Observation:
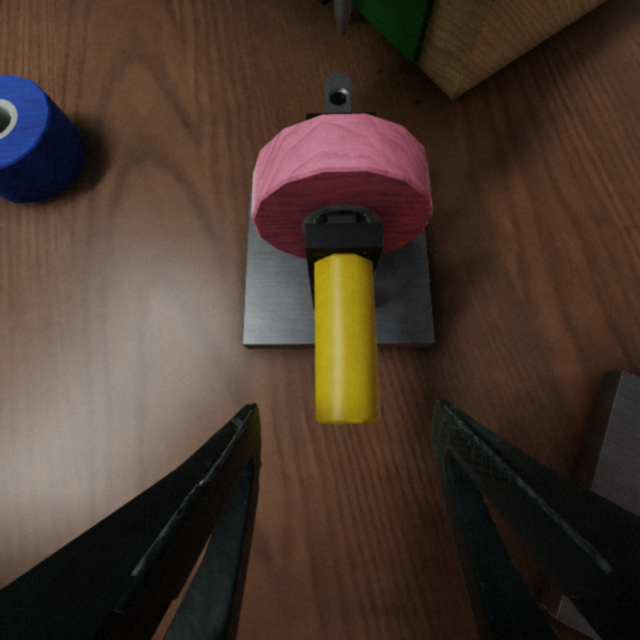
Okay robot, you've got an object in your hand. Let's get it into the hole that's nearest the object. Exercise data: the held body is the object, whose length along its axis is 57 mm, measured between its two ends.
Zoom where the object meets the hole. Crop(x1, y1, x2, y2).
crop(250, 0, 400, 150)
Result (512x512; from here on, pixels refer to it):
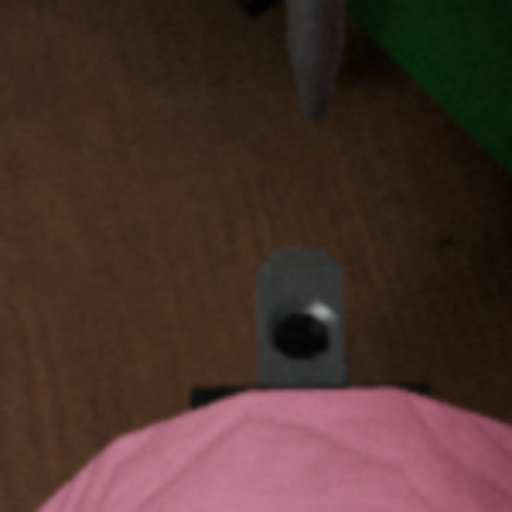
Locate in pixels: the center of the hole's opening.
[302, 330]
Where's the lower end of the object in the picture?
[315, 118]
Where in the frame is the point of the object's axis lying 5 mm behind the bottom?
[315, 56]
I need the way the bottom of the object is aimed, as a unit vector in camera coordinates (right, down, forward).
[0.04, 0.53, 0.85]
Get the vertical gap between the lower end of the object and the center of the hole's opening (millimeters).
25.4 mm
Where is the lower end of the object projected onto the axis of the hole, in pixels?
[310, 118]
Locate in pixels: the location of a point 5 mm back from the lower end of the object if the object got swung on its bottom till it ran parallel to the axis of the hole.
[317, 65]
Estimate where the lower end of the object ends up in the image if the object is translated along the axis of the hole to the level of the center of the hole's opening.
[306, 329]
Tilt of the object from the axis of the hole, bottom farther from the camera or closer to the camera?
Closer
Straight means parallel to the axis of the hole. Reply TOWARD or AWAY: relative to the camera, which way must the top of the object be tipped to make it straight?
TOWARD
